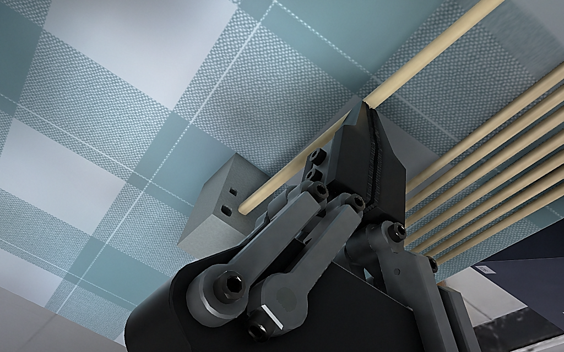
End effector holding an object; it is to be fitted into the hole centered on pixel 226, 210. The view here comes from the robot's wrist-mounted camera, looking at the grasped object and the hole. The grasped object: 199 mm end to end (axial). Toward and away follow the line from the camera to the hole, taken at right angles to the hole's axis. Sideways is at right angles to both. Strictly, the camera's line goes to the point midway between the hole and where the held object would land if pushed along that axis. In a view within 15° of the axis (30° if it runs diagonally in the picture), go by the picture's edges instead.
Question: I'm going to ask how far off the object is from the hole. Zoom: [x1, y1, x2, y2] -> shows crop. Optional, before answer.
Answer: [190, 160, 290, 260]
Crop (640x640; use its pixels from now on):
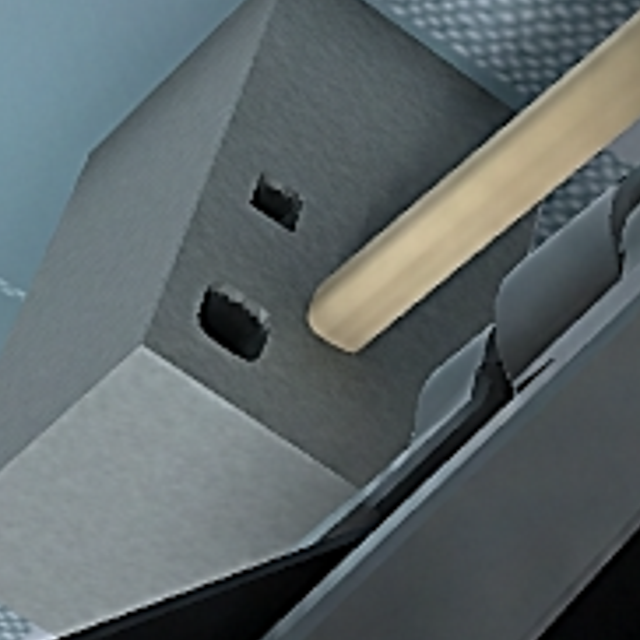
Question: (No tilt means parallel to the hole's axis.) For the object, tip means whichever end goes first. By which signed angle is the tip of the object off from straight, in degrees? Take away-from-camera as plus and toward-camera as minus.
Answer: +7°
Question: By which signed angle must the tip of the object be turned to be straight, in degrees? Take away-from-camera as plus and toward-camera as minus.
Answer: -7°
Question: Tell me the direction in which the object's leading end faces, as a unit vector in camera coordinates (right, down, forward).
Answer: [-0.57, 0.48, 0.66]
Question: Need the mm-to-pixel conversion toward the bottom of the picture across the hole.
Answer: 12.0
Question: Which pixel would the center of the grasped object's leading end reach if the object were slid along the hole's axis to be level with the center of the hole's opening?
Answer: [326, 328]
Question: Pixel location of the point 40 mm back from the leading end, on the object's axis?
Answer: [608, 91]
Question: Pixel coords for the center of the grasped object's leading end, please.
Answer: [336, 320]
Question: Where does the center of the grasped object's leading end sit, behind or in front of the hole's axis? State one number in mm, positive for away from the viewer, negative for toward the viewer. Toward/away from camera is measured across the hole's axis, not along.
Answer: 8
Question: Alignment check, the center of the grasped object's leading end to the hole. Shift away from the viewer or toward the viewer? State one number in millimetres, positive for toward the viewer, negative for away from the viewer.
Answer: 8
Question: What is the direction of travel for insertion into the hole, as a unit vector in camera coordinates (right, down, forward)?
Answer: [-0.63, 0.53, 0.57]
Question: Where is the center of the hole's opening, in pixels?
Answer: [234, 320]
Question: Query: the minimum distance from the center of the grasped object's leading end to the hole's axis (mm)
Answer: 10 mm
